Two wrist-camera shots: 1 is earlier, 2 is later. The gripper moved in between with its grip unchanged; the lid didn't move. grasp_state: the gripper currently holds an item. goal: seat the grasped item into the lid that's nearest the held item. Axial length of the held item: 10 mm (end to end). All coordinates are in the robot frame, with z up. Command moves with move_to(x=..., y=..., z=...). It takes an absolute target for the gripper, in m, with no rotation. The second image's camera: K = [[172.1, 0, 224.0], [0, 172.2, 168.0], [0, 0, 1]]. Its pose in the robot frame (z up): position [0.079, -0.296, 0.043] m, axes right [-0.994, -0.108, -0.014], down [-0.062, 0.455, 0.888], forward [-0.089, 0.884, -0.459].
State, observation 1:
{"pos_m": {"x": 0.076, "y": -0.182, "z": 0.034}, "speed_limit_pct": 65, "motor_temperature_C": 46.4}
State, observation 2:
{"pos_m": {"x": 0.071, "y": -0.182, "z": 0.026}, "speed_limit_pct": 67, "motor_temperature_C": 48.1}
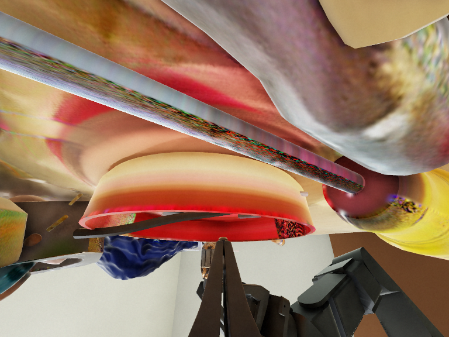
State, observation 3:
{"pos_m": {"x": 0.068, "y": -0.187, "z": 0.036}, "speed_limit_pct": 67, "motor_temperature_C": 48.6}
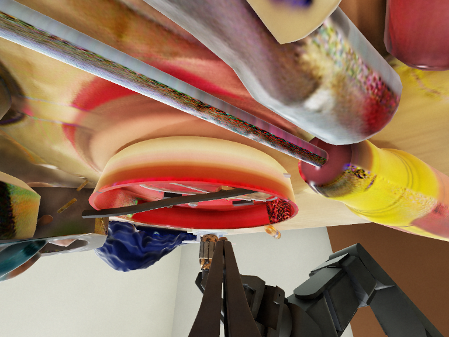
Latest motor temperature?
48.6 C
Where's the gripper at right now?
{"x": 0.068, "y": -0.187, "z": 0.036}
